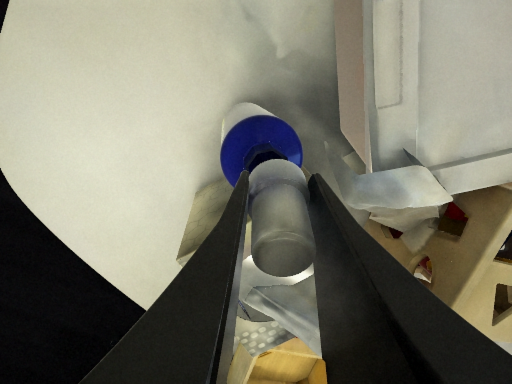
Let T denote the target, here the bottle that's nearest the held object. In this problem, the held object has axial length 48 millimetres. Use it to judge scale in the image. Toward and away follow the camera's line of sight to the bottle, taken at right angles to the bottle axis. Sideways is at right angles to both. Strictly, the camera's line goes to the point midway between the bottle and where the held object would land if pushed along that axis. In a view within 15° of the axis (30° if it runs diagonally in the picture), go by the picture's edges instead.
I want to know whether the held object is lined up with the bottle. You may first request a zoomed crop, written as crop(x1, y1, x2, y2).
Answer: crop(200, 140, 370, 310)
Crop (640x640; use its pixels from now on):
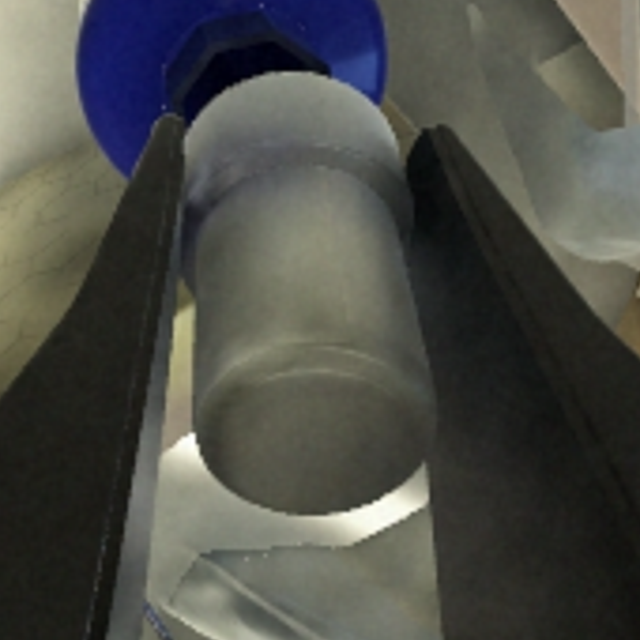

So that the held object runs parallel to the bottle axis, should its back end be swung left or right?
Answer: right

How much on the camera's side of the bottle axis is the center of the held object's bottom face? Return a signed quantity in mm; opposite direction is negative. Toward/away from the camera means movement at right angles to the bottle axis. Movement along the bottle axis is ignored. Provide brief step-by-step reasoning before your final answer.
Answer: Leading end at (288, 171), bottle at (256, 114)
Gap along the axis ≈ 10.5 mm
Pushed straight on, it lands at (275, 146)
Its miss has a component of 36.2 px away from the camera
Scale that way ≈ 6.81 px/mm
Offset = 36.2 / 6.81 = 5.3 mm
=> -5.3

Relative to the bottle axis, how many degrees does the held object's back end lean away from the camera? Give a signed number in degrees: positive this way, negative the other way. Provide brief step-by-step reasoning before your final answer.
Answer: Leading end at (288, 171)
30 mm back along its center line: (306, 318)
If it were straight, that would be at (339, 269)
The difference has a component of 32.5 px away from the camera
At about 8.46 px/mm, that's 32.5 / 8.46 = 3.8 mm
Its back end leans asin(3.8 / 30) = 7° that way, so its leading end points toward the camera
=> 7
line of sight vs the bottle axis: 19°
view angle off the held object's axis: 31°
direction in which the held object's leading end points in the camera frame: [0.00, -0.54, 0.84]
